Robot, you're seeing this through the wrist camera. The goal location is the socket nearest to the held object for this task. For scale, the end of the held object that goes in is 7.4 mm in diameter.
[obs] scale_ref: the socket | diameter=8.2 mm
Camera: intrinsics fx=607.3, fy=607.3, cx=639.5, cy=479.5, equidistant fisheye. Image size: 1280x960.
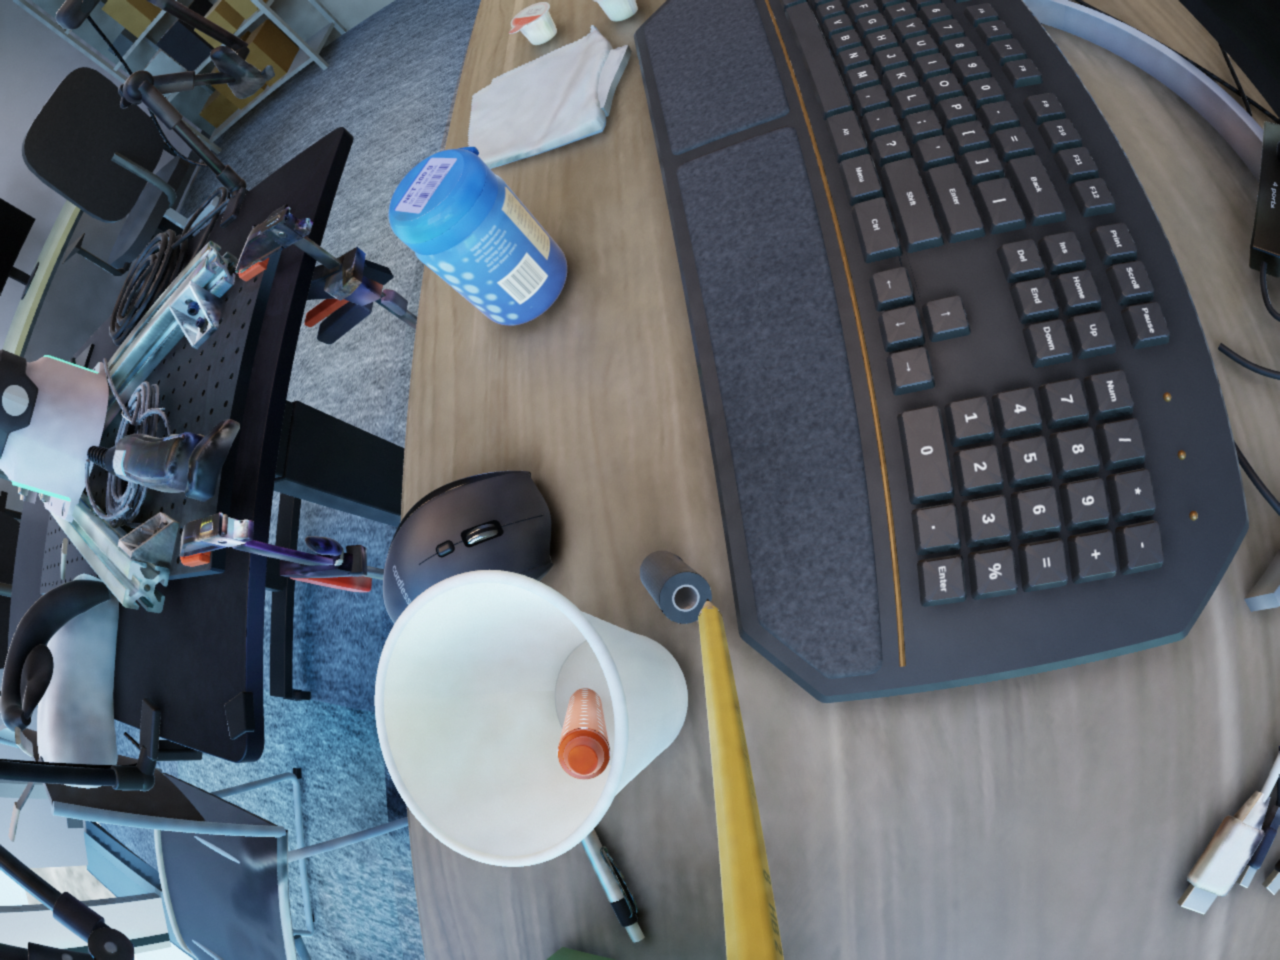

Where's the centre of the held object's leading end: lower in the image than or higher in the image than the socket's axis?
higher

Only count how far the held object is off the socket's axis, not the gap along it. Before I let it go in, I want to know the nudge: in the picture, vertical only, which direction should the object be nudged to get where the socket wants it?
Down

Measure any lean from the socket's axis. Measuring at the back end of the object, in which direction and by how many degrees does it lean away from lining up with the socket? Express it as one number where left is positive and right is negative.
+11°

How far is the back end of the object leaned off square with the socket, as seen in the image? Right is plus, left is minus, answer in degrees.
-11°

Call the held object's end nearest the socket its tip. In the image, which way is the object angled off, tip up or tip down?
Tip up
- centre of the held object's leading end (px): (707, 599)
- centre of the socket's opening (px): (685, 598)
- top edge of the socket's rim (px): (686, 586)
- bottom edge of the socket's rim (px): (685, 609)
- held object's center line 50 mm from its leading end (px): (717, 665)
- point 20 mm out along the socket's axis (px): (699, 611)
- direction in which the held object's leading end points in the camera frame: [0.05, -0.16, 0.99]
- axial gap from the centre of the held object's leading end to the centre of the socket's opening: 8 mm
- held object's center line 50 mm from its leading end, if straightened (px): (753, 641)
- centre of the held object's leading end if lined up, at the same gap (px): (690, 603)
